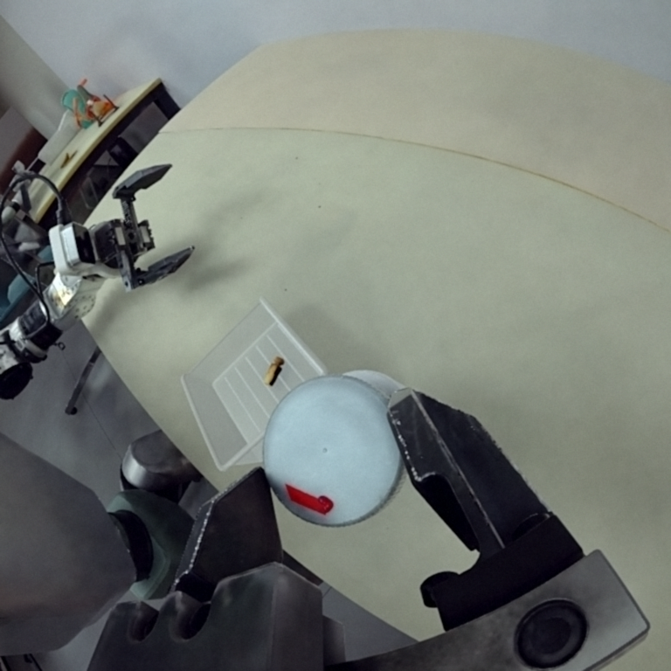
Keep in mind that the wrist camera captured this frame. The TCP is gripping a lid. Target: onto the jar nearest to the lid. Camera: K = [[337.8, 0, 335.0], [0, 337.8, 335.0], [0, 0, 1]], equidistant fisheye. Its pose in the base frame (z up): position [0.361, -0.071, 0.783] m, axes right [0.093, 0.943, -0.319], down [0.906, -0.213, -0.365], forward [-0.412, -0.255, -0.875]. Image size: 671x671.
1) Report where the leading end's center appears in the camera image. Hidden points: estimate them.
(337, 451)
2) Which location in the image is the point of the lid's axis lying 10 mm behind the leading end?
(324, 450)
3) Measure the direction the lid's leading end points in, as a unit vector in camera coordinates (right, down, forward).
[0.41, 0.32, 0.86]
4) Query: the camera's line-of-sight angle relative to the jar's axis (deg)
17°
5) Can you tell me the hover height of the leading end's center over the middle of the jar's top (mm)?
17.0 mm
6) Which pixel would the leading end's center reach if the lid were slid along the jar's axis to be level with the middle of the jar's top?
(351, 453)
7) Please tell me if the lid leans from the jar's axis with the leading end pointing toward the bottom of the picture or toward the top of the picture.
Up
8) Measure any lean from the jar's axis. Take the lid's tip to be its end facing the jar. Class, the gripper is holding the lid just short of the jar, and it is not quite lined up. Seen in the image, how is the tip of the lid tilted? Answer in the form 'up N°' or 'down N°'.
up 3°
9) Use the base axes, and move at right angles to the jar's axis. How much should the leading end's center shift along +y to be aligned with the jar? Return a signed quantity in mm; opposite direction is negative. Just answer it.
3.5
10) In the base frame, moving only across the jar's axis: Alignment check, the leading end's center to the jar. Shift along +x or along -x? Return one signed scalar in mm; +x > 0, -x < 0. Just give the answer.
-10.7
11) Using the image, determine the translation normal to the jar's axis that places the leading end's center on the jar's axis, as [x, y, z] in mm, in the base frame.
[-10.7, 3.5, 0.0]
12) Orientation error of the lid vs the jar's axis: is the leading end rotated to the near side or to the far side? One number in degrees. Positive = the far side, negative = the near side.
-4
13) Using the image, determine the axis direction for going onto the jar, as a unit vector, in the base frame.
[0.00, 0.00, -1.00]
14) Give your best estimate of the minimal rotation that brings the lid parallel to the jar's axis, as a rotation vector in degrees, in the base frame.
[-5, -1, 0]
